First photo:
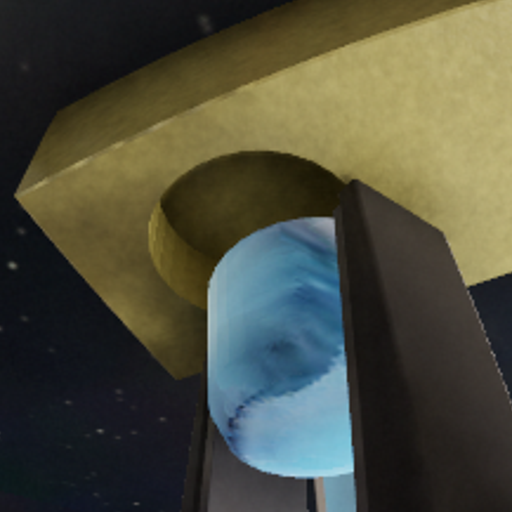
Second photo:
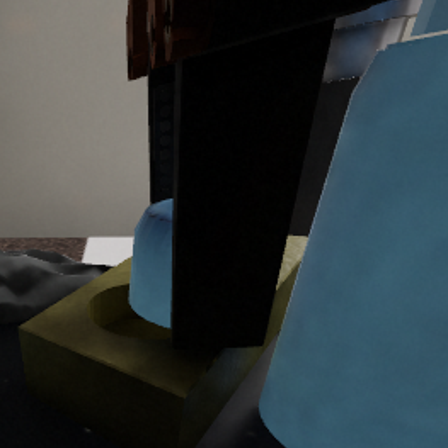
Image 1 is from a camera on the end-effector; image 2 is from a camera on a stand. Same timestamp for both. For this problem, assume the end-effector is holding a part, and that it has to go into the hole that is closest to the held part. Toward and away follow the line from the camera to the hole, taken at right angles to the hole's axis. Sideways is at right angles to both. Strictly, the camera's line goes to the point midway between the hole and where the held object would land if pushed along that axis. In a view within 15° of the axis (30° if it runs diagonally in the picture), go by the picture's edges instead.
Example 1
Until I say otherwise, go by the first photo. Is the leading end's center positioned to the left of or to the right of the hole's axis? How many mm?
right, 8.9 mm
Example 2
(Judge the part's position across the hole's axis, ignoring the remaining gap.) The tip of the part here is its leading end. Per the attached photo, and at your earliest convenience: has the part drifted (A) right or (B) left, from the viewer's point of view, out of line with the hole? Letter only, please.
A
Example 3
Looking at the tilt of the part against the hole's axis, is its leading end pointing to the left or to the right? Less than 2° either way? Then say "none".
none
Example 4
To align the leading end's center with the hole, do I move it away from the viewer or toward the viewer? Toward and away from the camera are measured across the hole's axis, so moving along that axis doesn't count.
toward
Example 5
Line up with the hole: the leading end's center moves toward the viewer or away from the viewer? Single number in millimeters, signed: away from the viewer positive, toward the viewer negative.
-10.5
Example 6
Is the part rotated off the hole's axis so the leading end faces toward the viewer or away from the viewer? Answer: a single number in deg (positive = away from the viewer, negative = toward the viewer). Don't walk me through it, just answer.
-1
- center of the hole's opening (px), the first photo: (257, 244)
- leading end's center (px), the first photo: (308, 296)
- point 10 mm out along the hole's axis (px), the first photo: (258, 281)
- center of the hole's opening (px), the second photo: (145, 307)
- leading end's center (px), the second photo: (190, 301)
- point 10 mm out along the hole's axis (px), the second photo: (147, 282)
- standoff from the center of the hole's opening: 4.0 mm
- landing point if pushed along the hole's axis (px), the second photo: (189, 311)
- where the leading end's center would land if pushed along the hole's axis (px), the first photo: (307, 281)
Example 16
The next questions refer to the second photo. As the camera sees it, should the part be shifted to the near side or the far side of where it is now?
the far side
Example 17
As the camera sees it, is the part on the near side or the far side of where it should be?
the near side
